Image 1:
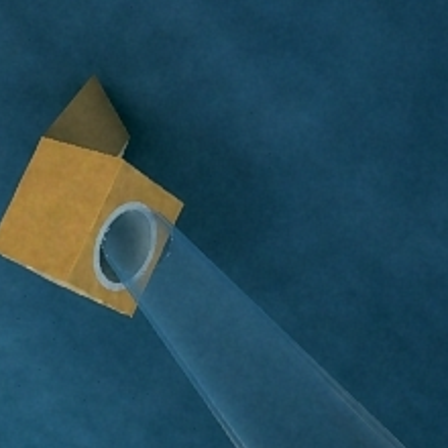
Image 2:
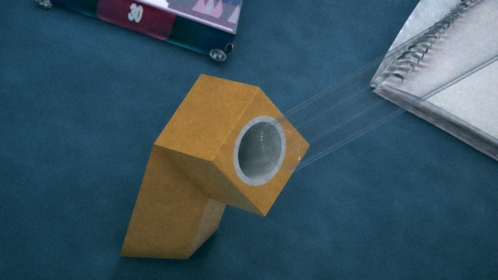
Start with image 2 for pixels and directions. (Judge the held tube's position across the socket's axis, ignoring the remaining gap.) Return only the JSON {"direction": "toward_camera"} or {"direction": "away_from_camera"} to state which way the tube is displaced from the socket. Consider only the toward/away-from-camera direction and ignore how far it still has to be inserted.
{"direction": "away_from_camera"}

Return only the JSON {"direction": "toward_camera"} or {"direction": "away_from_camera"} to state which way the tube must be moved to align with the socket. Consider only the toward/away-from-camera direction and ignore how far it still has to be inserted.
{"direction": "toward_camera"}

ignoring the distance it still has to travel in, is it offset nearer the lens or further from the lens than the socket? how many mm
further from the lens, 3 mm

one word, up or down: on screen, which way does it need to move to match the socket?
down

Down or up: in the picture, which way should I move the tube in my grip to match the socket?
down

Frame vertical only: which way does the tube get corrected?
Toward the bottom

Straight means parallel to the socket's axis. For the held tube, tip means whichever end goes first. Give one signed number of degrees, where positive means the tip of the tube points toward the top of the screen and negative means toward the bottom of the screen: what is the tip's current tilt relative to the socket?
-34

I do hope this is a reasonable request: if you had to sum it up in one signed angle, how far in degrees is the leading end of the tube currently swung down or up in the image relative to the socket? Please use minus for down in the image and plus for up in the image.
-34°
